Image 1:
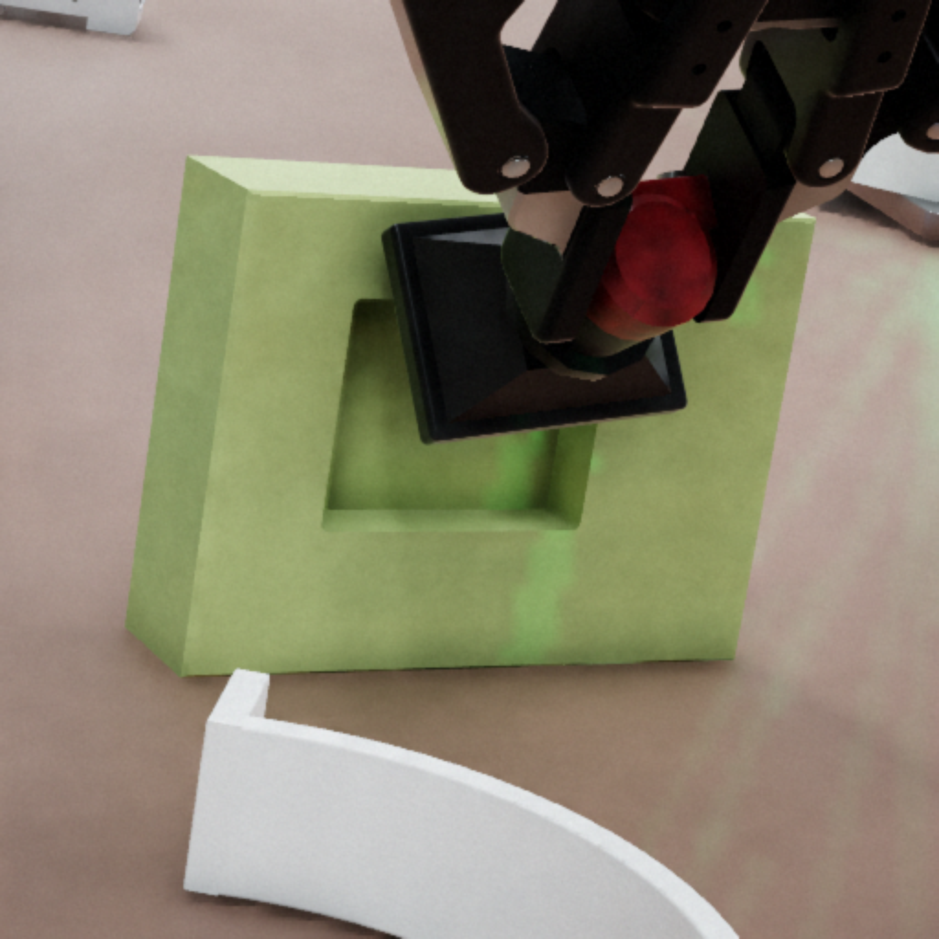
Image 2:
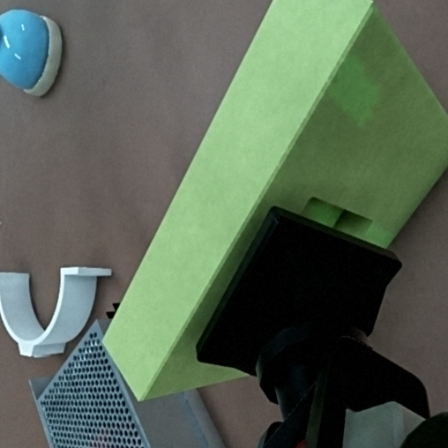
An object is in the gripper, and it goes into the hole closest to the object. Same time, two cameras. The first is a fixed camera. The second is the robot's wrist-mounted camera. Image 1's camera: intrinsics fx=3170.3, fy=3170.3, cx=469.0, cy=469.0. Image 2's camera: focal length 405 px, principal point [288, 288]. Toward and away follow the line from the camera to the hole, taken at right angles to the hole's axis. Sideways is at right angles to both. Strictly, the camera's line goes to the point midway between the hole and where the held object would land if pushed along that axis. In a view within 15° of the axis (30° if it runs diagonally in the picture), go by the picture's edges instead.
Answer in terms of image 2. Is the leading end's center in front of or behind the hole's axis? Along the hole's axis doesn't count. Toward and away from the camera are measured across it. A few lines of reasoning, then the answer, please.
Image 2: leading end at [291, 299], hole at [301, 277]
Image 1: leading end at [528, 324], hole at [470, 418]
Let g be the gap along the axis, d the offset away from image 2's camera, and s the offset downward in image 2
s ≈ 7.2 mm
In image 2 it looks 2.5 mm out along the axis: 0.89 g + 0.45 d - 0.01 s = 2.5
In image 1 it looks -20.0 mm across the axis (down is positive): 1.0 d + 0.09 s = -20.0
Solving: g = 13.3 mm, d = -20.6 mm
So: In front
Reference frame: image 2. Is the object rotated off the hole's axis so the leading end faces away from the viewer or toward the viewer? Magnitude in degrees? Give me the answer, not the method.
25° away
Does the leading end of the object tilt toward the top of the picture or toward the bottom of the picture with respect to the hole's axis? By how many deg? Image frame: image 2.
17° up
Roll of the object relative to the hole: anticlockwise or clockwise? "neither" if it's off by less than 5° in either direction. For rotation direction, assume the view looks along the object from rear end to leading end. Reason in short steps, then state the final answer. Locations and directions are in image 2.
Across its leading end, its midline runs from [228, 281] to [346, 314]
Matched to the hole, that would run from [232, 274] to [341, 320]
So it's rolled about 8° anticlockwise
So: Anticlockwise
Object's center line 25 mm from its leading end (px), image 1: [583, 289]
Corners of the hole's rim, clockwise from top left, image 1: [354, 298], [617, 307], [579, 530], [320, 532]
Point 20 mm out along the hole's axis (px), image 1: [522, 450]
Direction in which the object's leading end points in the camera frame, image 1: [-0.37, 0.20, 0.91]
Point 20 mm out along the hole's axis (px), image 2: [340, 314]
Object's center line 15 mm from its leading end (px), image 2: [303, 336]
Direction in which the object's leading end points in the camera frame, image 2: [-0.21, -0.63, 0.75]
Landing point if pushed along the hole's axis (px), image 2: [263, 271]
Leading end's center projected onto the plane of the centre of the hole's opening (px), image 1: [493, 305]
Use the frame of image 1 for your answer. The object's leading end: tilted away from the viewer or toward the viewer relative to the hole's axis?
Away
